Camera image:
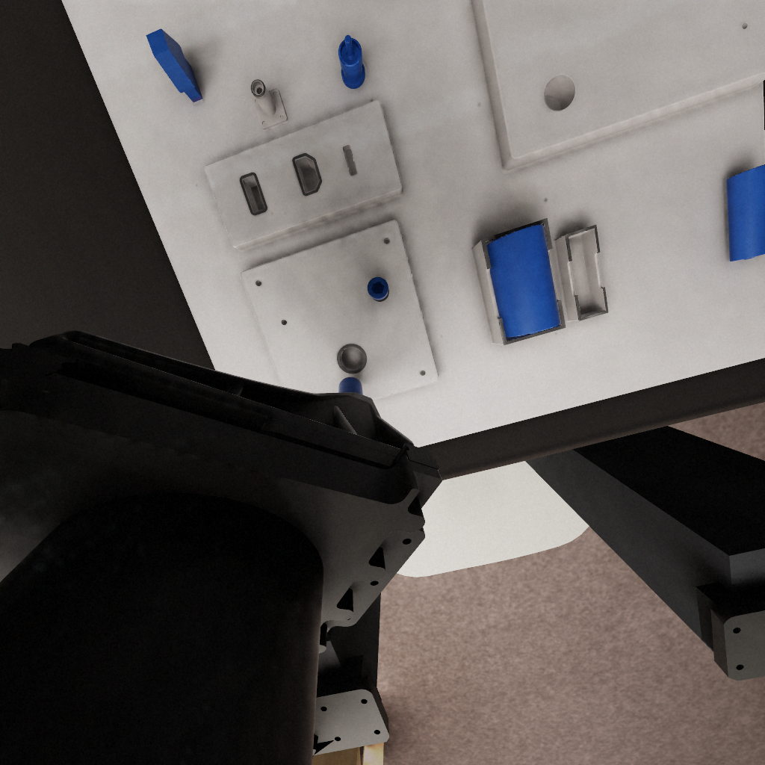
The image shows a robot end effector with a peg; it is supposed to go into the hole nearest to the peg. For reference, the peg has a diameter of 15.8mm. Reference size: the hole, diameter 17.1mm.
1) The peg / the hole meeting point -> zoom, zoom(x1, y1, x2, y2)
zoom(280, 300, 420, 440)
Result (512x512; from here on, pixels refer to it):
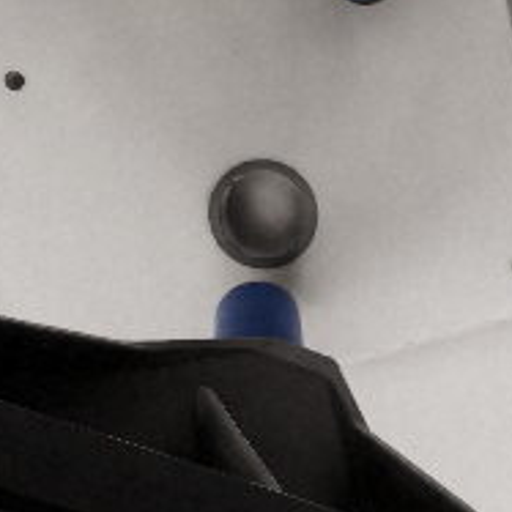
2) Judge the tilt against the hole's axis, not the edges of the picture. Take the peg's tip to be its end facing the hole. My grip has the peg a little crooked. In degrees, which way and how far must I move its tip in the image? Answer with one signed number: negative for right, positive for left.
-9°
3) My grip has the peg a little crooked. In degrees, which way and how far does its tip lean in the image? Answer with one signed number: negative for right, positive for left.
9°
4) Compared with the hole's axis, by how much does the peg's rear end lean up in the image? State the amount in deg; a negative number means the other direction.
-15
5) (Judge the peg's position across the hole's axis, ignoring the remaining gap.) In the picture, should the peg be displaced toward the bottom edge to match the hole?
No
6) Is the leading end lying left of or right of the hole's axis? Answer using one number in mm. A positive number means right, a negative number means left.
+0.1
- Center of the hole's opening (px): (263,214)
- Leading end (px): (257,318)
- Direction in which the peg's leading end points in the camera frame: [-0.12, -0.44, 0.89]
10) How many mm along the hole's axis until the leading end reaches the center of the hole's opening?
Can't tell exactly when looking along the axis: roughly 0 to 20 mm. A look from the side would settle it.
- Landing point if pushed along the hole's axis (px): (265,307)
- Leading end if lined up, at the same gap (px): (254,221)
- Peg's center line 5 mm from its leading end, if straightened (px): (253,324)
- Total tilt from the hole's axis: 18°
